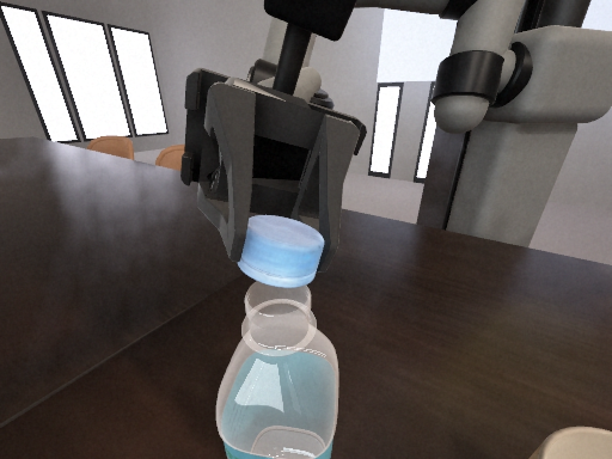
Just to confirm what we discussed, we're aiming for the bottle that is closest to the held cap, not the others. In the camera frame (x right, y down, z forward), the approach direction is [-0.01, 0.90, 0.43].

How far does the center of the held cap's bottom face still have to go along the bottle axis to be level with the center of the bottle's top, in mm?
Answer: 13.2 mm
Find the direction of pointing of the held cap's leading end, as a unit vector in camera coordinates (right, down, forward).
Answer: [-0.26, 0.91, 0.31]
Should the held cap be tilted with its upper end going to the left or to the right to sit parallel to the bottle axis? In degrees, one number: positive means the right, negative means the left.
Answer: -15.1
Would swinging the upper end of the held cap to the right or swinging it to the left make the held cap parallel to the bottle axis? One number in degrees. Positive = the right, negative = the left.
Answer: -15.1
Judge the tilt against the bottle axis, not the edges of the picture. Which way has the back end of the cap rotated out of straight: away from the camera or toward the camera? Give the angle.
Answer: Away from the camera, 4.6°
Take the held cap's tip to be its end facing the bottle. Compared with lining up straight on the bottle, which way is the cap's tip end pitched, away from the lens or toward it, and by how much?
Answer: Toward the lens, 4.6°
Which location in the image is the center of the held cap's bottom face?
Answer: (276, 265)
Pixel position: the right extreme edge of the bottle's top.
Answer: (311, 291)
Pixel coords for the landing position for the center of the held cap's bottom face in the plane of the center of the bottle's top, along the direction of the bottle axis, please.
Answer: (277, 293)
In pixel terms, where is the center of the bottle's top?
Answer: (278, 293)
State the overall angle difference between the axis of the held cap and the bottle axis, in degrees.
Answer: 15.7
